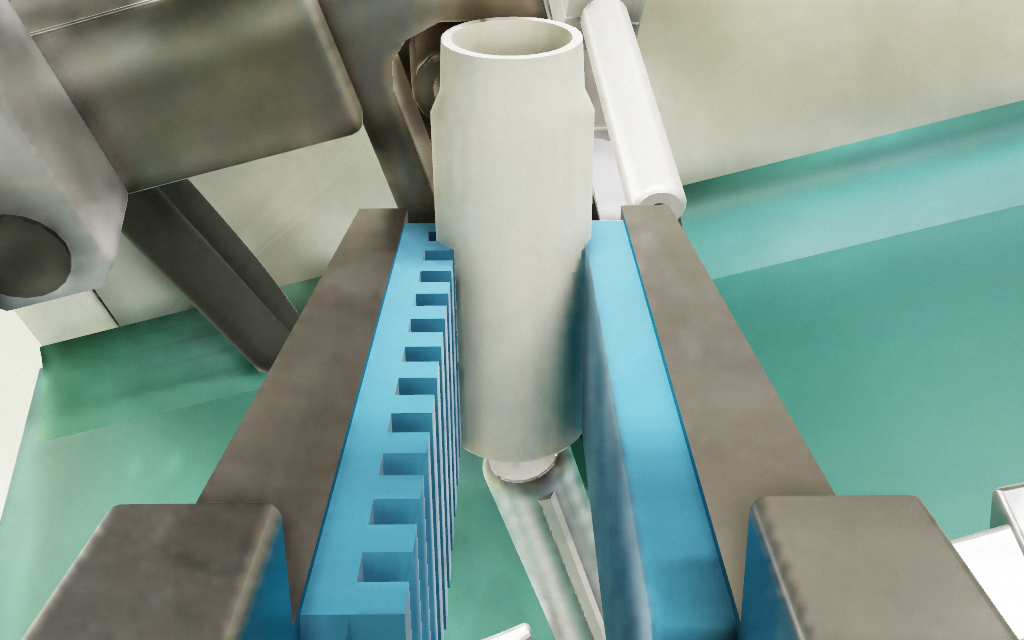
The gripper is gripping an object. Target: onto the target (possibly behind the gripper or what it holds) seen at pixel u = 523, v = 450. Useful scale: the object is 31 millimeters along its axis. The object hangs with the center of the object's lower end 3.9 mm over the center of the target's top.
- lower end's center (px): (515, 422)
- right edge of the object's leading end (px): (583, 413)
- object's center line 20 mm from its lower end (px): (513, 186)
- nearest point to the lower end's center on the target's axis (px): (511, 421)
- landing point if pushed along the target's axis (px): (527, 452)
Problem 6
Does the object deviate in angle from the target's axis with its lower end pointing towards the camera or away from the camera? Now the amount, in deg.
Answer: 12 degrees towards
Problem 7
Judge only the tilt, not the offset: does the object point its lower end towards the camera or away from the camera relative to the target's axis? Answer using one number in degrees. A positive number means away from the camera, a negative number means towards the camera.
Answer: -12
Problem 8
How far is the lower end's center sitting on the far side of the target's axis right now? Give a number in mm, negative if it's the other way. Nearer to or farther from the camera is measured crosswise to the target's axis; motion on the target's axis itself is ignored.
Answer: 0
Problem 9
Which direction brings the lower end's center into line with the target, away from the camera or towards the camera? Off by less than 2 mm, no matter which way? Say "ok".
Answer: ok
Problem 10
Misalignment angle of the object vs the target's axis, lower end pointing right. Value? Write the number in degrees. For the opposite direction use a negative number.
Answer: -17
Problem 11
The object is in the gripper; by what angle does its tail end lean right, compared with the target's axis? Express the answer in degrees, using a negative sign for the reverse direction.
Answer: 17
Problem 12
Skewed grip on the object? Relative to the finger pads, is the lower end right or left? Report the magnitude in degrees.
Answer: 0 degrees
